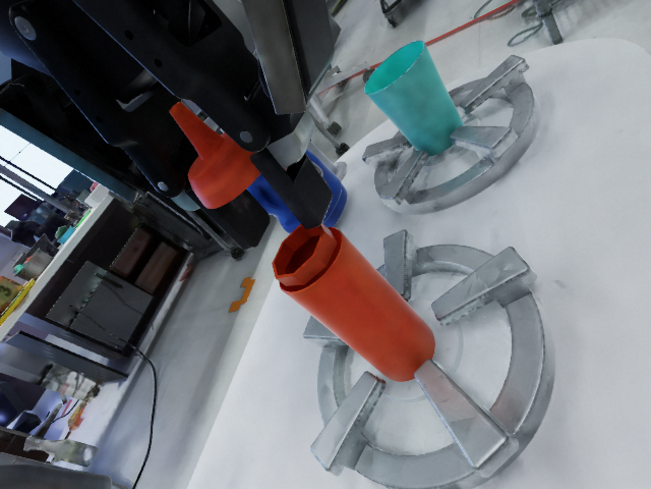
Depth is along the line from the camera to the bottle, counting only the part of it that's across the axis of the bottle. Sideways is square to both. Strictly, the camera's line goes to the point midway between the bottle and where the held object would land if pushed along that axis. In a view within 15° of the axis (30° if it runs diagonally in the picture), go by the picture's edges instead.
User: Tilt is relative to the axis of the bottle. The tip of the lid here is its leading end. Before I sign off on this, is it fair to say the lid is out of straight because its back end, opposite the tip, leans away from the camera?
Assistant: No
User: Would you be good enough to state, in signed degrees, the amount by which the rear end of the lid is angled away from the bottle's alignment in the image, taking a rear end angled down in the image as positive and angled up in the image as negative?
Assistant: -4°
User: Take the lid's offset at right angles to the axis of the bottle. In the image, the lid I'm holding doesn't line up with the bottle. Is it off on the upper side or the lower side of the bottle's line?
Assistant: upper
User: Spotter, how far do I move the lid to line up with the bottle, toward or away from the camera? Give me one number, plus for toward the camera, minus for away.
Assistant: +13.6 mm
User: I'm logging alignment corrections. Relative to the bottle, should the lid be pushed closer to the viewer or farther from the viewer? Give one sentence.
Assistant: It should be pushed closer to the viewer.
